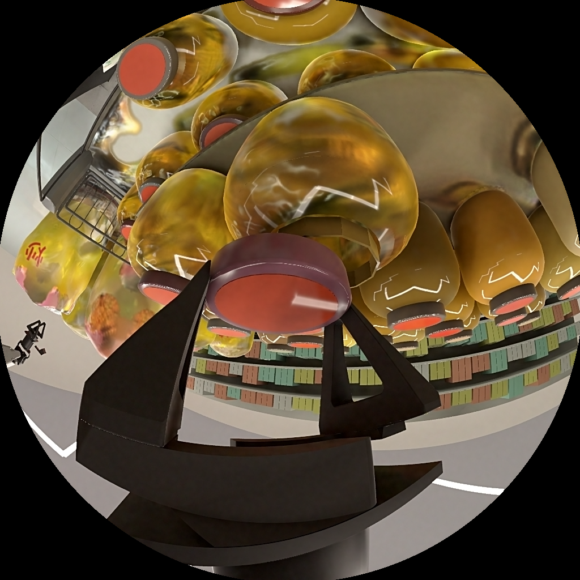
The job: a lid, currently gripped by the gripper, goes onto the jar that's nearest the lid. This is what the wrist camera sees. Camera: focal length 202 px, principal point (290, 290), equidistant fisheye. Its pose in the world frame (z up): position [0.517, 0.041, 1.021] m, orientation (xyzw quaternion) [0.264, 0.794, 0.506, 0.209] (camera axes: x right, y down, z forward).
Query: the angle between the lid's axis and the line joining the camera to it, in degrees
57
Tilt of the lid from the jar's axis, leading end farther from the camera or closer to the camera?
Farther
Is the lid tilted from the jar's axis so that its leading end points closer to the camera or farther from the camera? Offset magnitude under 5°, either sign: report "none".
Farther
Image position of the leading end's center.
(277, 284)
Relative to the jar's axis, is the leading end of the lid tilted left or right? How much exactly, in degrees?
4° left
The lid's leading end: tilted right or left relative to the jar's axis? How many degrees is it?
4° left
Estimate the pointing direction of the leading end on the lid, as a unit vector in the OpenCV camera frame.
[0.00, -0.85, 0.53]
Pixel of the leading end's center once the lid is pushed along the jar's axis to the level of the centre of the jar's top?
(279, 265)
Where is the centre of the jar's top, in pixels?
(323, 269)
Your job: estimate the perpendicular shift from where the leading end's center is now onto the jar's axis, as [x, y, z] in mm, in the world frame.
[-18.1, 16.6, 0.0]
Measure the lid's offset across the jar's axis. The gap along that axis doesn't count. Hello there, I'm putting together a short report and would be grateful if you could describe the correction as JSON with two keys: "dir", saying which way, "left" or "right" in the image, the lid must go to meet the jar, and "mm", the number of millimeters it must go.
{"dir": "right", "mm": 24.5}
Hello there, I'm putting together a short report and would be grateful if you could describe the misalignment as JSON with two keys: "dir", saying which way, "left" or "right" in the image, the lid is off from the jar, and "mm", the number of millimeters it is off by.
{"dir": "left", "mm": 24.5}
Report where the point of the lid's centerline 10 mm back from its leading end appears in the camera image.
(276, 301)
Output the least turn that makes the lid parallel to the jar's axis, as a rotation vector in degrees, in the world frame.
[-4, 8, 0]
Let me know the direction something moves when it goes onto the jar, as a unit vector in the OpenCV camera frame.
[0.07, -0.91, 0.40]
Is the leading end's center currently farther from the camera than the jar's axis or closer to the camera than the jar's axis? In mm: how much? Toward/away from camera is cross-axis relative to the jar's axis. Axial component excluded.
2.1 mm closer
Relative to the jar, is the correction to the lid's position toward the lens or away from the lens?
Away from the lens
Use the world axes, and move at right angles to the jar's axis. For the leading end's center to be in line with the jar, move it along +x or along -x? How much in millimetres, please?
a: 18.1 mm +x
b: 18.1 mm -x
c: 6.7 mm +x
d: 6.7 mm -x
b
